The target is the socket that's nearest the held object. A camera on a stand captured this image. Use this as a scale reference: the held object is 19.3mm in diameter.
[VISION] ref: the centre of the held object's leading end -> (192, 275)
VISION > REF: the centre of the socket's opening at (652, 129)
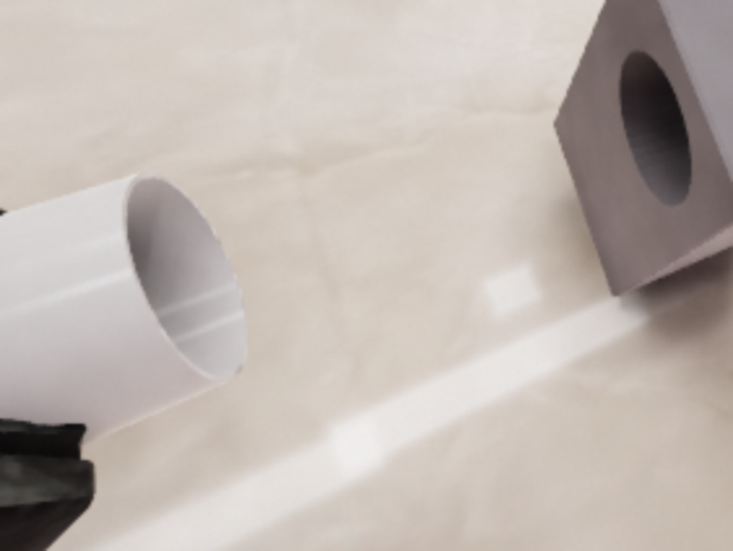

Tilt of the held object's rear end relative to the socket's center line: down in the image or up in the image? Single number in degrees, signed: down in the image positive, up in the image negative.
6
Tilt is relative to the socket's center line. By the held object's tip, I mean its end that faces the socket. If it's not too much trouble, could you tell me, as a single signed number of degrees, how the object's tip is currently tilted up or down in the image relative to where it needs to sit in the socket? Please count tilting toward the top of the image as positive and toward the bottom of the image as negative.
+6°
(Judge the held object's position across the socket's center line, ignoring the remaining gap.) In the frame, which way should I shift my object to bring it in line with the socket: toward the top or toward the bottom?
top
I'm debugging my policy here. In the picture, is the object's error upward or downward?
Downward
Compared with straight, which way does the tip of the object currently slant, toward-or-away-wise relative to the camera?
Toward the camera
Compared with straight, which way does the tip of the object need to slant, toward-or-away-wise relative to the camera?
Away from the camera
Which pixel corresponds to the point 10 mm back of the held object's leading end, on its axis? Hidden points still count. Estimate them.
(19, 339)
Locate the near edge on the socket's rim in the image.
(684, 119)
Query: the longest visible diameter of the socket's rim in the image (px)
161 px
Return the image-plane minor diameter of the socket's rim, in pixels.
60 px
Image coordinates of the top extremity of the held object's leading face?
(149, 171)
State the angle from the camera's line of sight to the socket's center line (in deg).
69°
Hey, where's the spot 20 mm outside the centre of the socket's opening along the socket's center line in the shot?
(479, 177)
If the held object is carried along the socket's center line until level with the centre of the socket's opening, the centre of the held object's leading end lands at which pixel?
(653, 141)
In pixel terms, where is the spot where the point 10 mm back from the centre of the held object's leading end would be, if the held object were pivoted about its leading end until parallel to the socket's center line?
(7, 329)
